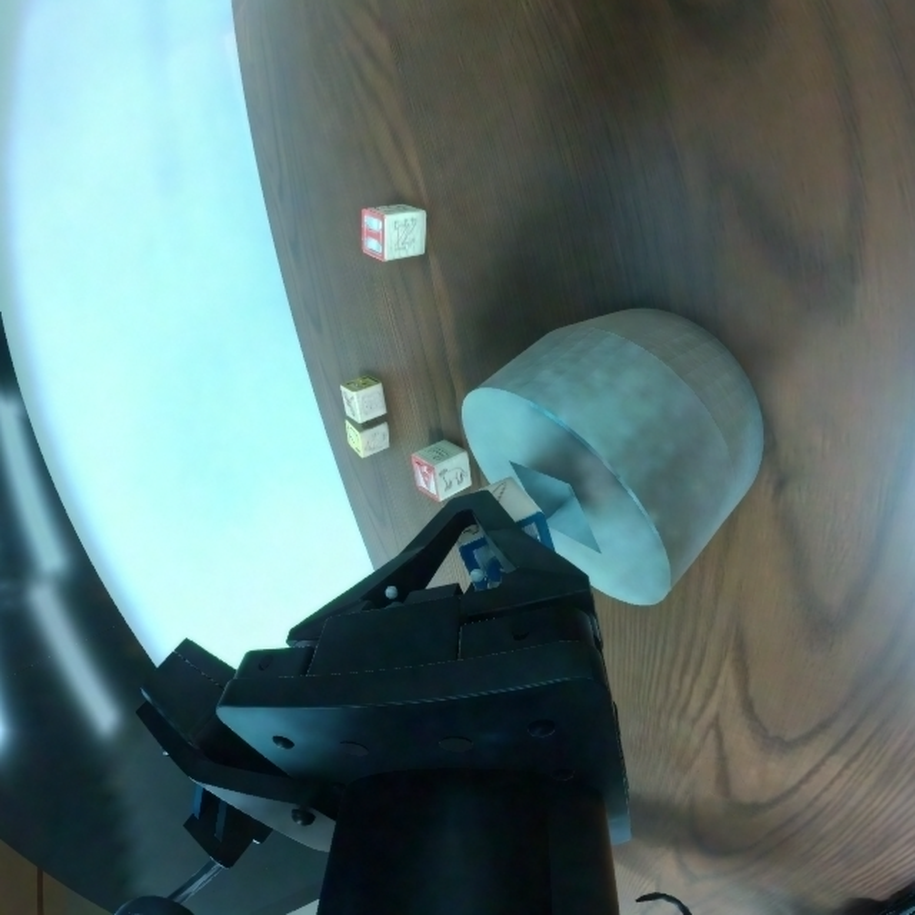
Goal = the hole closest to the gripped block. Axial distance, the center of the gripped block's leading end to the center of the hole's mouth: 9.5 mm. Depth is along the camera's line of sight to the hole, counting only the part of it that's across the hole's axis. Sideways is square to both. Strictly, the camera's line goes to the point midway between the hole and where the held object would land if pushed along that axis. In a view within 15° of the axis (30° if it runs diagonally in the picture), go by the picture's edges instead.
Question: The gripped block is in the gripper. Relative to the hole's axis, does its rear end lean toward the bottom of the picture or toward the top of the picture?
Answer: up

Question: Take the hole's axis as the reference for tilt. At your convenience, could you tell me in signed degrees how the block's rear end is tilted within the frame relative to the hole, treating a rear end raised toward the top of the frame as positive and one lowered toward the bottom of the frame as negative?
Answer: +18°

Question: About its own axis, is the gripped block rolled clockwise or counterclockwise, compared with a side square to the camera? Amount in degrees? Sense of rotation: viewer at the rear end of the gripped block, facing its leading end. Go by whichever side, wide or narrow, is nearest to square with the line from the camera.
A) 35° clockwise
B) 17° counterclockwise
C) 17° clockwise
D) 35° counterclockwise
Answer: A

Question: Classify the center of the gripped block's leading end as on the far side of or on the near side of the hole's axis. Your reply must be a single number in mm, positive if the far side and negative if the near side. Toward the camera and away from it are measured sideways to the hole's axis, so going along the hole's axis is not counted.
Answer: -0.4

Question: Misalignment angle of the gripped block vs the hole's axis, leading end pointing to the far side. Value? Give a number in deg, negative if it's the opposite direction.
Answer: -7

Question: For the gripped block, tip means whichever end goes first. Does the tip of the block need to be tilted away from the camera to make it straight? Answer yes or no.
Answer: yes

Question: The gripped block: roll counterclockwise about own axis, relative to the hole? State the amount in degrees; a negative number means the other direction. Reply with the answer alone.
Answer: 1
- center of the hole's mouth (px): (555, 506)
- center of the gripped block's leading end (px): (537, 524)
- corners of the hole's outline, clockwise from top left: (508, 460), (570, 484), (602, 554), (543, 523)
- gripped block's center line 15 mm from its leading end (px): (500, 541)
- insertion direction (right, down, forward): [0.75, -0.62, 0.25]
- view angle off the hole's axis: 70°
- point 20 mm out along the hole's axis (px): (516, 543)
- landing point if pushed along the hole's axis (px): (555, 507)
